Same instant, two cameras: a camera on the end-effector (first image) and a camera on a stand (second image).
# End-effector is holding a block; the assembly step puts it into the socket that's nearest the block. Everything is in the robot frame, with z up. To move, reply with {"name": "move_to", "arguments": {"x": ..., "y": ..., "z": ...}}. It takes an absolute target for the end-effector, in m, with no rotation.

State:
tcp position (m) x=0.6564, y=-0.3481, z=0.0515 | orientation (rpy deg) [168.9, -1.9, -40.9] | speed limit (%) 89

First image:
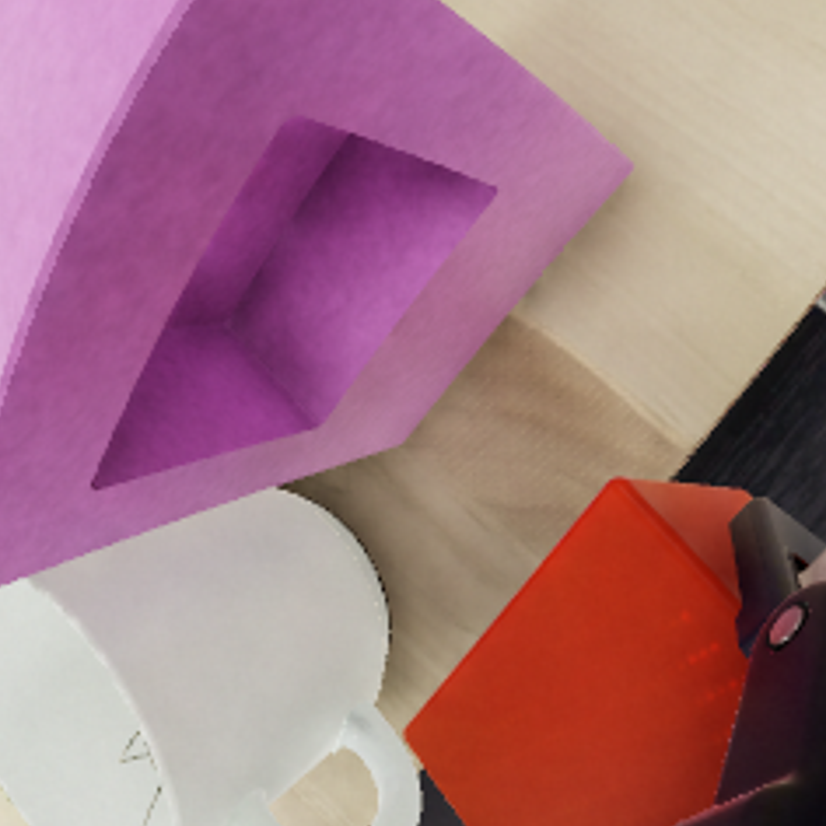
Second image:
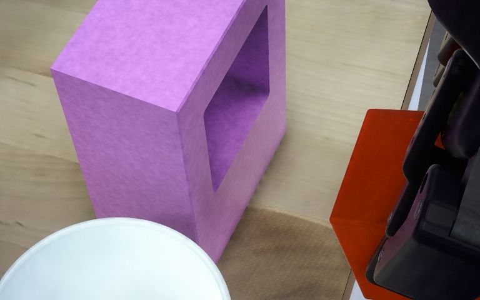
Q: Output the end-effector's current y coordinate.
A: -0.3481

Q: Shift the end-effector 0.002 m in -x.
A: {"name": "move_to", "arguments": {"x": 0.6544, "y": -0.3481, "z": 0.0515}}
